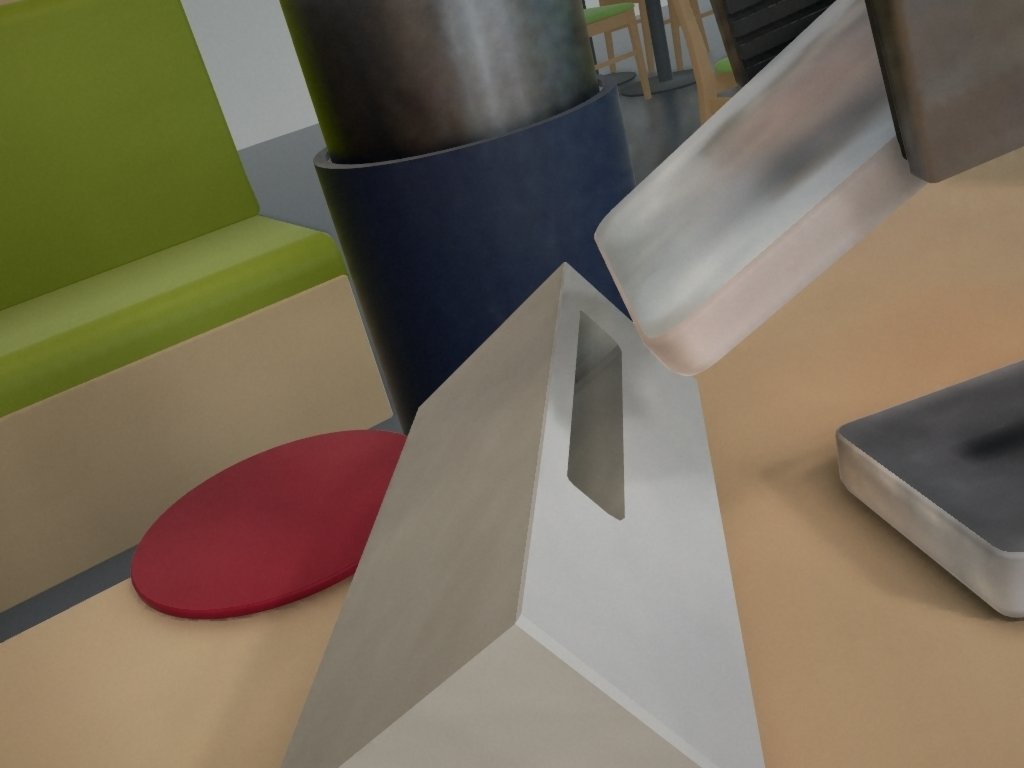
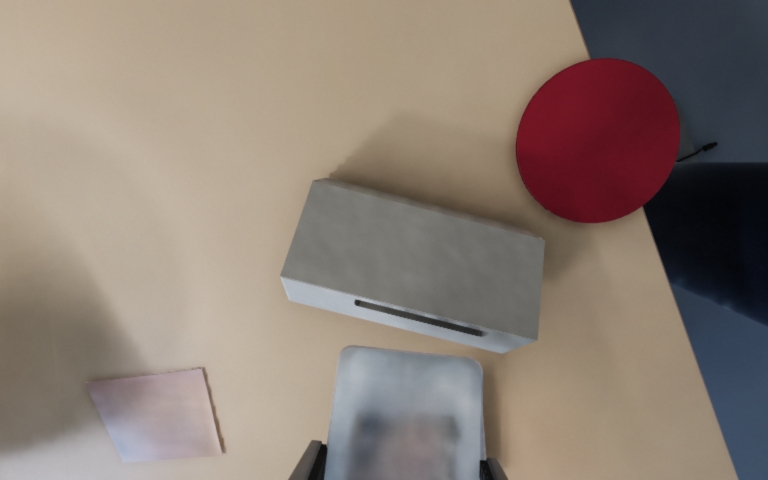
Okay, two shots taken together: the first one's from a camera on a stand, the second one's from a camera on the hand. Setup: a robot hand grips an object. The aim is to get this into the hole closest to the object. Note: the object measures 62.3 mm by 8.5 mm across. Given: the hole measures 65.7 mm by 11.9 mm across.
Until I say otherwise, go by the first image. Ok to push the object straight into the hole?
Not yet. Tilt the object's rear end 8° toward the viewer, pivoting on its leading end. Turn it 5° clockwise, as seen from its rear end. Shift the object 9 mm toward the bottom of the picture and 6 mm away from the viewer. Then guide it straight in.
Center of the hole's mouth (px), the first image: (599, 400)
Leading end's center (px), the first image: (628, 298)
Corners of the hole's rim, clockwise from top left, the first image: (580, 309), (621, 346), (625, 527), (566, 479)
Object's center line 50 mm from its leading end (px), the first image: (876, 75)
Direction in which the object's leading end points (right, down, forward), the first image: [-0.72, 0.65, 0.25]
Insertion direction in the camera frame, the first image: [-0.66, 0.64, 0.39]
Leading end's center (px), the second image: (410, 351)
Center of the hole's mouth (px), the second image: (420, 318)
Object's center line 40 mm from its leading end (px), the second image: (403, 452)
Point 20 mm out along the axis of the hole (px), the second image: (412, 360)
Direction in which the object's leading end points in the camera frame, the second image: [0.10, -0.94, 0.33]
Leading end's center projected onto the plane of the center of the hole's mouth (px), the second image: (418, 312)
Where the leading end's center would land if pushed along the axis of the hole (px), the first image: (552, 369)
